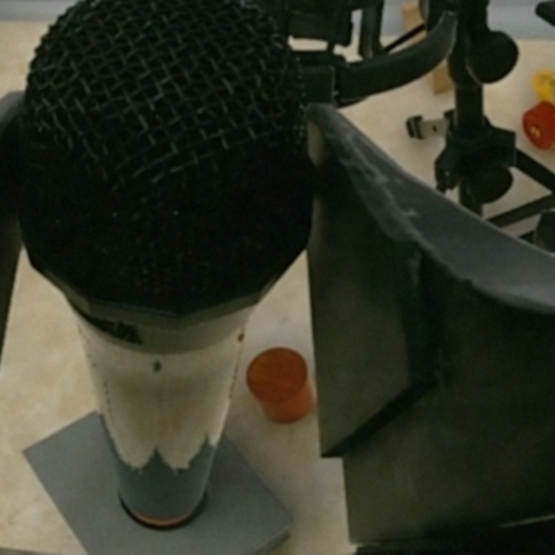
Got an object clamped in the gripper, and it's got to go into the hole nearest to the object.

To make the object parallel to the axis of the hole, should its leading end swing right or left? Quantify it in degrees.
1 deg right
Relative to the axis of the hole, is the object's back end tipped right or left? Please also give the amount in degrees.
1 deg right
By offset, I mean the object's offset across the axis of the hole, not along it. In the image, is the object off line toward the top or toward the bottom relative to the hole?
Toward the bottom
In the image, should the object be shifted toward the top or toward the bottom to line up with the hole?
Toward the top
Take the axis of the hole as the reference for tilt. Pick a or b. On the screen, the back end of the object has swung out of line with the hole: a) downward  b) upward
b
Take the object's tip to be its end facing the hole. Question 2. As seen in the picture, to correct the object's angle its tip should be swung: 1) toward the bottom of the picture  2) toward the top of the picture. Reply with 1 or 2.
2
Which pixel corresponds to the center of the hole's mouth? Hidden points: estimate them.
(163, 488)
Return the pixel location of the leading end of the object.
(161, 488)
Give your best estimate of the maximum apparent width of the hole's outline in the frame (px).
92
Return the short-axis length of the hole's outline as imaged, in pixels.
84
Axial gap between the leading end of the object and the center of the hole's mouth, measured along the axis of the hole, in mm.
Hard to tell when looking along the axis: about 0 to 24 mm. A side view would help.
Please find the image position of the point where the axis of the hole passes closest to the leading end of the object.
(163, 484)
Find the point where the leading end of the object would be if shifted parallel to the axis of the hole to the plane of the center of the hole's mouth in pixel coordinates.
(162, 492)
